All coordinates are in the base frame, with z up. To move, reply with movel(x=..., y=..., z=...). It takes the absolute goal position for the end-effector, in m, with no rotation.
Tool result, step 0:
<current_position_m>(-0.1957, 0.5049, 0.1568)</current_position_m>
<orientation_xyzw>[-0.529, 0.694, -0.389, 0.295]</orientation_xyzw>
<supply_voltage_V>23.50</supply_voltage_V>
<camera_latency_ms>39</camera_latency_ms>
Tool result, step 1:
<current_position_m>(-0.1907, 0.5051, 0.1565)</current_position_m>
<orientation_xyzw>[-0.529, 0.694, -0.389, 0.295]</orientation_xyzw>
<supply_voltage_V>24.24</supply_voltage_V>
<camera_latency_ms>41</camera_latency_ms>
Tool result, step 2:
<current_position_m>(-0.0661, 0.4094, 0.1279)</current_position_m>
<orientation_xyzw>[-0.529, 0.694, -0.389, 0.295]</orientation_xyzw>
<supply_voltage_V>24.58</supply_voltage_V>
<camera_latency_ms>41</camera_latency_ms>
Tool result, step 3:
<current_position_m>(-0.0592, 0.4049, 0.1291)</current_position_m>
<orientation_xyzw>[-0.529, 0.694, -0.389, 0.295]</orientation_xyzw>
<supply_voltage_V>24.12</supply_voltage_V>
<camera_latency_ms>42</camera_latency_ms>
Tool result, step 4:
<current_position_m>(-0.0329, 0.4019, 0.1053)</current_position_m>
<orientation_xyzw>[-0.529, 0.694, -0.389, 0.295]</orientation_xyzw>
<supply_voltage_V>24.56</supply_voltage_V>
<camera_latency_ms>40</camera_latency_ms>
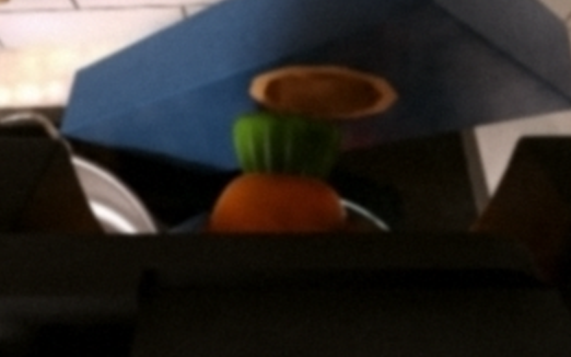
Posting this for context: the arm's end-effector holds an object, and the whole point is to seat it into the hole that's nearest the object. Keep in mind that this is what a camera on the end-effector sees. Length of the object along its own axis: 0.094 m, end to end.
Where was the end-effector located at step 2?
(-0.0661, 0.4094, 0.1279)
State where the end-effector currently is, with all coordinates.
(-0.0329, 0.4019, 0.1053)
